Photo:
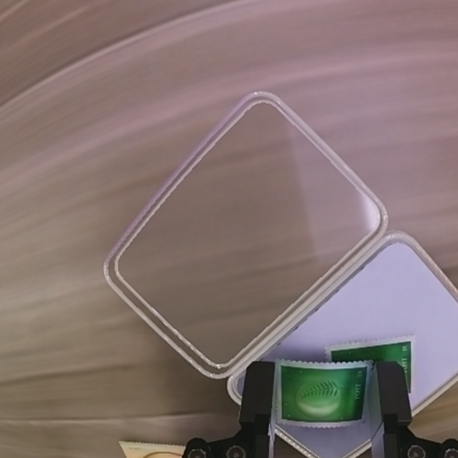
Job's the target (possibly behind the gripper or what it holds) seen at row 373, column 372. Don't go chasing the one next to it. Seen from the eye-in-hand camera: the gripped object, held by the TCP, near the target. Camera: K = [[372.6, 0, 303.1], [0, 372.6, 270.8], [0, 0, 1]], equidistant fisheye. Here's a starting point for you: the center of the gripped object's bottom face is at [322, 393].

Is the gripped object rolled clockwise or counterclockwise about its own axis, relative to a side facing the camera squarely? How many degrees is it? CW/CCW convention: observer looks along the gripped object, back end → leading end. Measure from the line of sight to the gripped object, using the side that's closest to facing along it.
clockwise, 4 degrees

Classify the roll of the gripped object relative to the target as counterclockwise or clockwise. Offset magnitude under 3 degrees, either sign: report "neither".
clockwise

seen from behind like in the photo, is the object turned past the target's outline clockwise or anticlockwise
clockwise

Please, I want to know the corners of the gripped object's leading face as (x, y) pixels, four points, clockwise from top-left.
[275, 357], [373, 359], [365, 423], [276, 422]

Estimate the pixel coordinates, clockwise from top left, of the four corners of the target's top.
[324, 345], [416, 334], [415, 397], [330, 408]

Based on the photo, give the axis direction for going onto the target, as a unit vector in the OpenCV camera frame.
[0.02, -0.26, 0.96]

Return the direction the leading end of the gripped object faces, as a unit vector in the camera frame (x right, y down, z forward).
[0.02, -0.26, 0.97]

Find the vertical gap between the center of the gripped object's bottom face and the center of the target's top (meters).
0.007 m

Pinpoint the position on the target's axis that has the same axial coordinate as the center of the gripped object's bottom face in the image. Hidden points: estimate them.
[375, 384]
